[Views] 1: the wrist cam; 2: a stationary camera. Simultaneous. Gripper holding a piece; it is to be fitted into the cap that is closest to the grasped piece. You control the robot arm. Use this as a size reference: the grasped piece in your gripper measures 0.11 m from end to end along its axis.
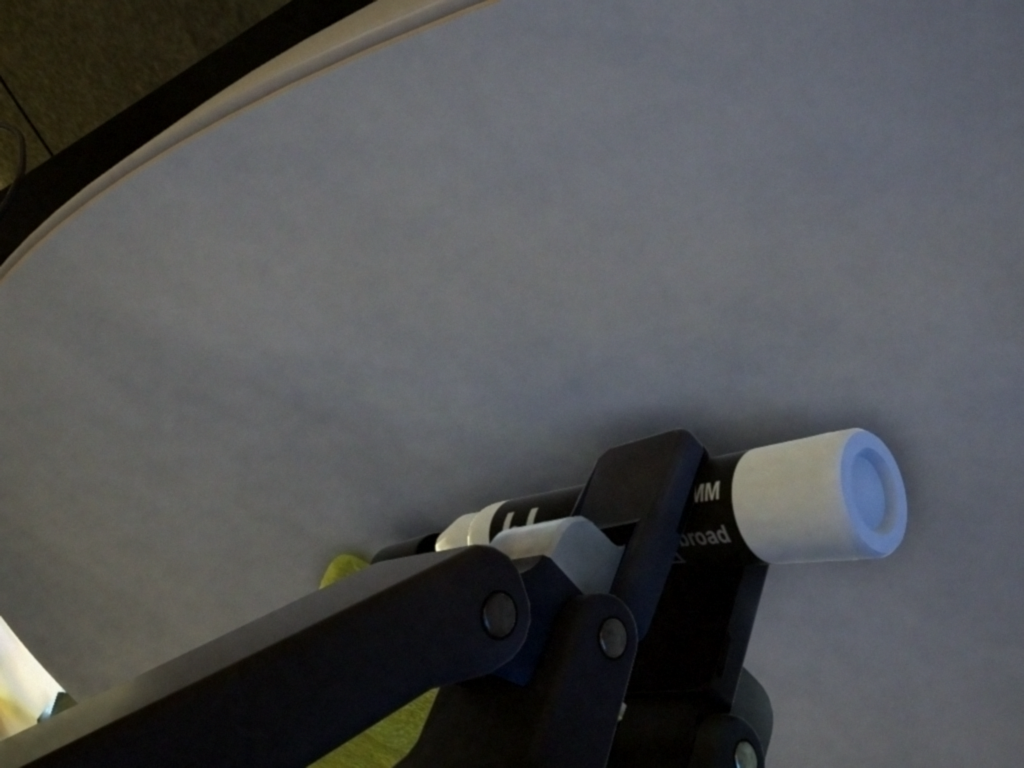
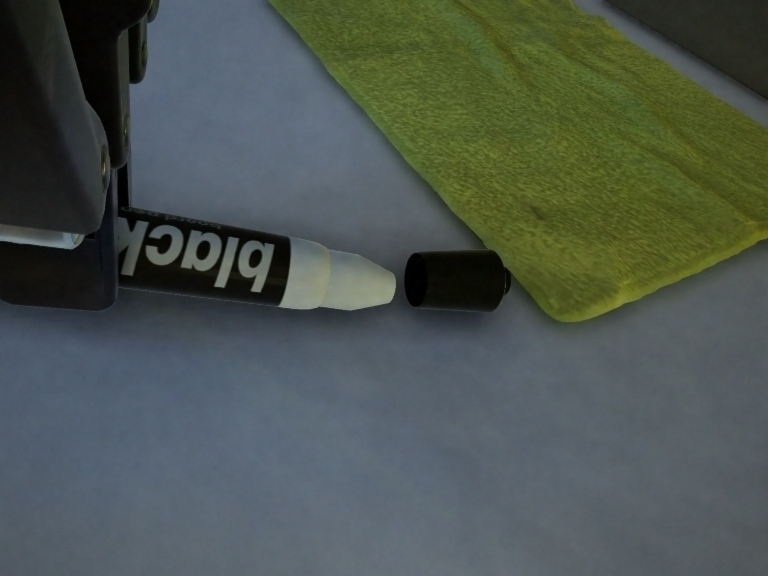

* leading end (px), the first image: x=449, y=547
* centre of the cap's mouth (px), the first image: x=439, y=561
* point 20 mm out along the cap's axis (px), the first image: x=483, y=545
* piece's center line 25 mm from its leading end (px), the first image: x=510, y=539
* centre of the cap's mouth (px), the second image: x=416, y=279
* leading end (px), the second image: x=389, y=287
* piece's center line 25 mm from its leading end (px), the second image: x=296, y=273
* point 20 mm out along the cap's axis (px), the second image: x=345, y=278
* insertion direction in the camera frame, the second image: [0.93, 0.01, 0.37]
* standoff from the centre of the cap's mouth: 8.6 mm
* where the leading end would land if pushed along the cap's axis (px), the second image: x=419, y=288
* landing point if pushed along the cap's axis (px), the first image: x=431, y=554
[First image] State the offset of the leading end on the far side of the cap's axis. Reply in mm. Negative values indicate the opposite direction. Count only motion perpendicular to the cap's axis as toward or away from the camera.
-1.6
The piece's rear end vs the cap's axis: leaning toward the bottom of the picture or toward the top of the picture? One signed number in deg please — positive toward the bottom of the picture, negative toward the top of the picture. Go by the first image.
8
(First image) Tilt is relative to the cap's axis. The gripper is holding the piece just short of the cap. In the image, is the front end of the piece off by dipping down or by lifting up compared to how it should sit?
up
